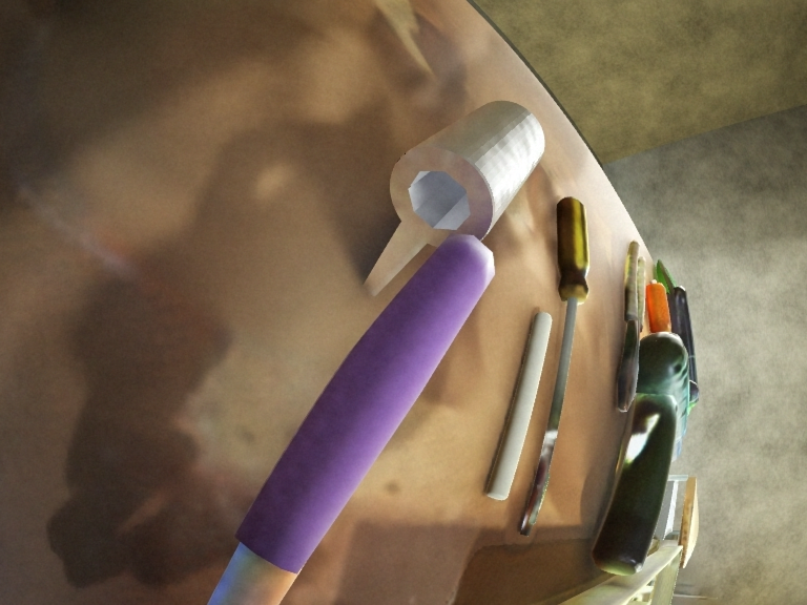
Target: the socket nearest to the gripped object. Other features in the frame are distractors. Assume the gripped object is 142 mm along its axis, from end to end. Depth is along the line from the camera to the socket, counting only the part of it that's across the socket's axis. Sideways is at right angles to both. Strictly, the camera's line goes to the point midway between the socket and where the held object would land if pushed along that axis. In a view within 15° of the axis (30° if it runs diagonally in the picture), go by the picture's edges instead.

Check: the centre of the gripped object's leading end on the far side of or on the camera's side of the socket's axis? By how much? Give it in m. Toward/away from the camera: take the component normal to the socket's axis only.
0.002 m to the far side
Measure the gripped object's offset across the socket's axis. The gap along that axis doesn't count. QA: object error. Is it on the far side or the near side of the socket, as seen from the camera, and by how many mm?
Far side, 2 mm
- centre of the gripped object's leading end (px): [466, 259]
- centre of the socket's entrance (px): [438, 201]
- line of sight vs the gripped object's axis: 42°
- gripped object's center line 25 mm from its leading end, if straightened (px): [403, 343]
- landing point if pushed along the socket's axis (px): [477, 245]
